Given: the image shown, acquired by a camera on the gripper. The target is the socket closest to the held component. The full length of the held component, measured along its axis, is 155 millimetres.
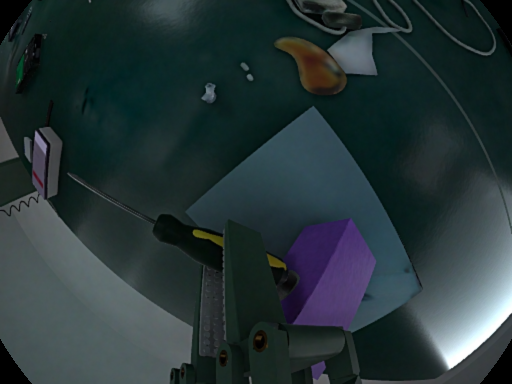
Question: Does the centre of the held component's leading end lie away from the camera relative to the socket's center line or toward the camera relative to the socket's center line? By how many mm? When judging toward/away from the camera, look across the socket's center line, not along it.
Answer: Toward, 3.8 mm
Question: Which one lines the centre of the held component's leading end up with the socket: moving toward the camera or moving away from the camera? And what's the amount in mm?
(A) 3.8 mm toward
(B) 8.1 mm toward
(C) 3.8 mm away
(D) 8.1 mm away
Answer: C
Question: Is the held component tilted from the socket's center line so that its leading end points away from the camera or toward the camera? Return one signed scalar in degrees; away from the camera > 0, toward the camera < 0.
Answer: 9
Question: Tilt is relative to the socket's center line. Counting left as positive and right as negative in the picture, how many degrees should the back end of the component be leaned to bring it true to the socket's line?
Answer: -22°
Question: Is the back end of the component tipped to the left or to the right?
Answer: left
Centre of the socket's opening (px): [280, 285]
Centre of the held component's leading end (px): [283, 275]
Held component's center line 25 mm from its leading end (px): [255, 265]
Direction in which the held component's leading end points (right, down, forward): [0.81, 0.46, 0.36]
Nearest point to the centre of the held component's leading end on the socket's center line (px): [274, 279]
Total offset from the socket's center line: 7.9 mm
